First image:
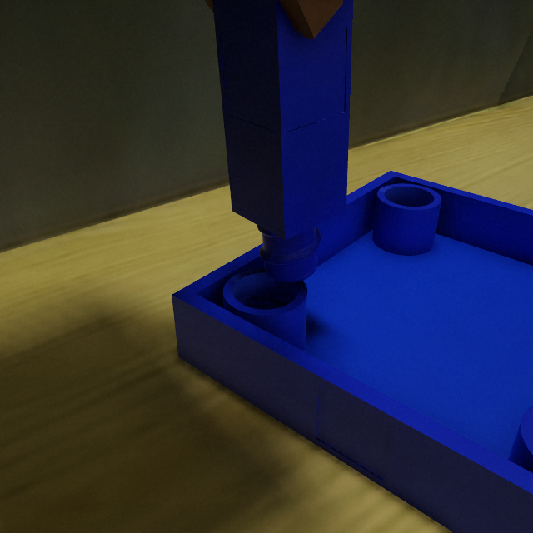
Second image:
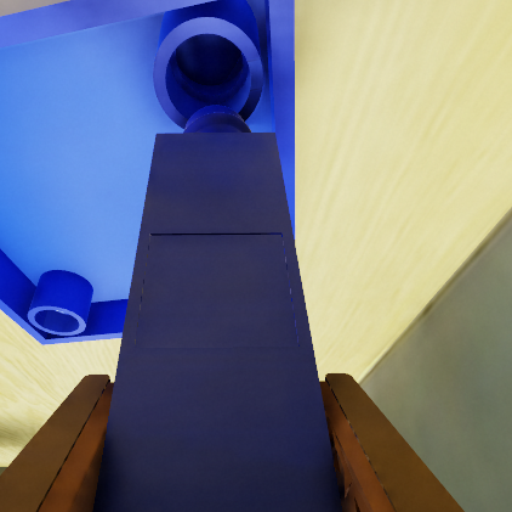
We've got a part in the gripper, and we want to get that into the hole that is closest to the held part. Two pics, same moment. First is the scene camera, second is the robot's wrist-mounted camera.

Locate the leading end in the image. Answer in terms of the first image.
(290, 268)

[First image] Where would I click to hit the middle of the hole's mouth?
(265, 290)

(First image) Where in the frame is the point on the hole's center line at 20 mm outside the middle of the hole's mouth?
(265, 243)

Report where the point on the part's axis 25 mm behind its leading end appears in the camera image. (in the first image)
(289, 210)

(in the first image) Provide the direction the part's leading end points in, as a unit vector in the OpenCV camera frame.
[0.05, 0.84, 0.55]

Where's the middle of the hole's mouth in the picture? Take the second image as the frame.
(208, 83)

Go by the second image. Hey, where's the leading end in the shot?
(215, 137)

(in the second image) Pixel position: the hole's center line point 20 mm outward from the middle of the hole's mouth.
(206, 123)

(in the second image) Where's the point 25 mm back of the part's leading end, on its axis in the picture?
(215, 185)

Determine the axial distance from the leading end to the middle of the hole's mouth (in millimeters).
2.9

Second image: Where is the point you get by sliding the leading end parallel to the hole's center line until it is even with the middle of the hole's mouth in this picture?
(215, 132)

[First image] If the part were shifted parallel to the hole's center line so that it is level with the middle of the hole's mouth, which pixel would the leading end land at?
(290, 274)

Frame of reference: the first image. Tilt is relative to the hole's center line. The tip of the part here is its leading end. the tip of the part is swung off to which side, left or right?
right

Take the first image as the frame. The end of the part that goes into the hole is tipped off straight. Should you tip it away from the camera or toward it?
toward

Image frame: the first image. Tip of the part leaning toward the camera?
No

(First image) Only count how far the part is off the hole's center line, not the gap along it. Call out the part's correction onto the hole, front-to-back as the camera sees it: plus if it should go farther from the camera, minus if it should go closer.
-11.0 mm

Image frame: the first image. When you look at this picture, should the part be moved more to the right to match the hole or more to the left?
left

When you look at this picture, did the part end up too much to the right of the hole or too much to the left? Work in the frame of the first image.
right
